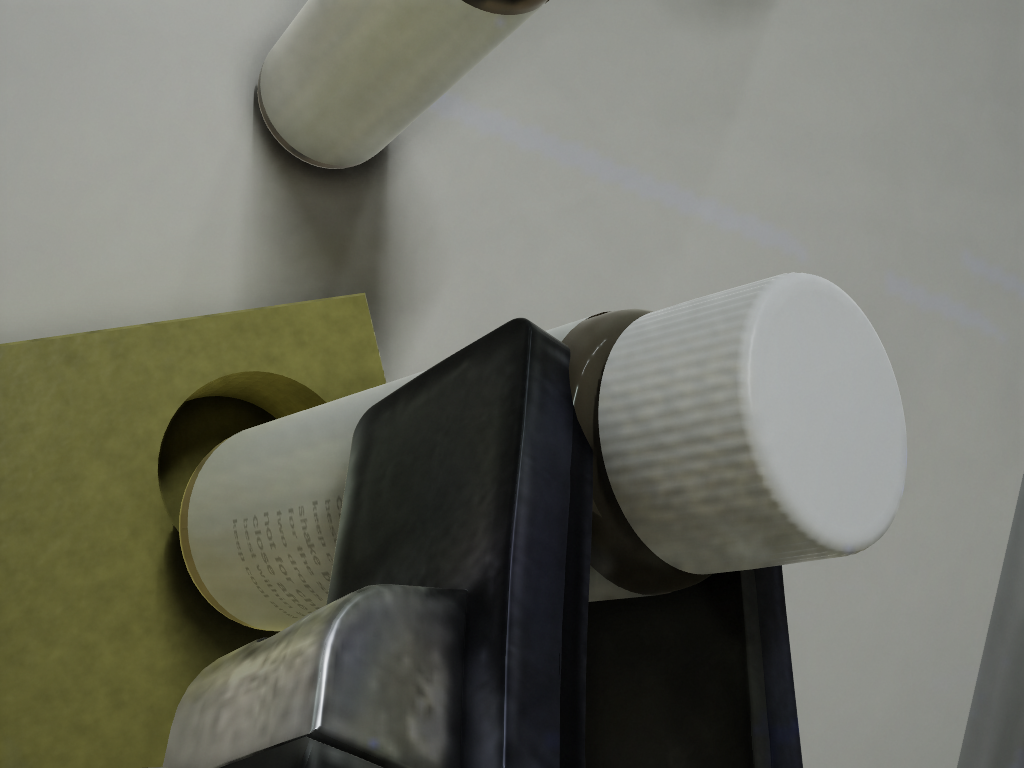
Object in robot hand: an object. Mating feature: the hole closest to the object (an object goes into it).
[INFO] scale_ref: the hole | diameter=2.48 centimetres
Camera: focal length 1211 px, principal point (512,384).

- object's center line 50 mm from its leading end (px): (564,466)
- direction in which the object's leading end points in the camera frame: [-0.68, 0.20, 0.71]
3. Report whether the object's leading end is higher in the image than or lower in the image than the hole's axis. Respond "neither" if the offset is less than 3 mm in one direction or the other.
lower
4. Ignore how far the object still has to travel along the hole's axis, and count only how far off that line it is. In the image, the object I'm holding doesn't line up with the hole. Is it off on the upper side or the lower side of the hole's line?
lower
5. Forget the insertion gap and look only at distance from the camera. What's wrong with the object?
Too close to the camera.
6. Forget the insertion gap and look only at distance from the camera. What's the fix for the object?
Move it away from the camera.
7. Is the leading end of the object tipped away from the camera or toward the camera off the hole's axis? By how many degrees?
toward, 13°
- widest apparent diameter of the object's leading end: 198 px
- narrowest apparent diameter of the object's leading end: 171 px
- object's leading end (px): (264,529)
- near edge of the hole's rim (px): (163,502)
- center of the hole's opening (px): (260,470)
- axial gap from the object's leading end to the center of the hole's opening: 5 mm
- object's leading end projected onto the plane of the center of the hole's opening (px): (252,533)
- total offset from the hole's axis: 8 mm
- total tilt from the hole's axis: 14°
